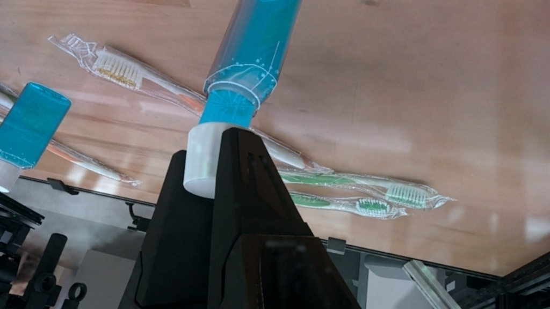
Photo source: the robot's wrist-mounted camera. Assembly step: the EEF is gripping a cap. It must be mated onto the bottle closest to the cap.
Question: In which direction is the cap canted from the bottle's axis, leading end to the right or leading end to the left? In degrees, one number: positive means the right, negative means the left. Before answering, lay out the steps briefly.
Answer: Leading end at (224, 137)
10 mm back along its center line: (221, 165)
If it were straight, that would be at (214, 163)
The difference has a component of 6.7 px to the right
At about 3.13 px/mm, that's 6.7 / 3.13 = 2.1 mm
Its rear end leans asin(2.1 / 10) = 12° that way, so its leading end points to the left
=> -12

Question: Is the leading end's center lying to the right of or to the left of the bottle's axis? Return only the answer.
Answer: right

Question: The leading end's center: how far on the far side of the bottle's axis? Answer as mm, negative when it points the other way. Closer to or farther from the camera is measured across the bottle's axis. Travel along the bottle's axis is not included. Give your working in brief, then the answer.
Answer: Leading end at (224, 137), bottle at (220, 135)
Gap along the axis ≈ 5.2 mm
Pushed straight on, it lands at (228, 124)
Its miss has a component of 12.5 px nearer to the camera
Scale that way ≈ 1.32 px/mm
Offset = 12.5 / 1.32 = 9.5 mm
=> -9.5

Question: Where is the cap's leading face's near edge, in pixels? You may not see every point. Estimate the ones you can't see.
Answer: (229, 122)

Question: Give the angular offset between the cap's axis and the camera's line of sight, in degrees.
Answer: 66°

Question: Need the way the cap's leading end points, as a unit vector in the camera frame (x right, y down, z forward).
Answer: [0.04, -0.92, 0.38]
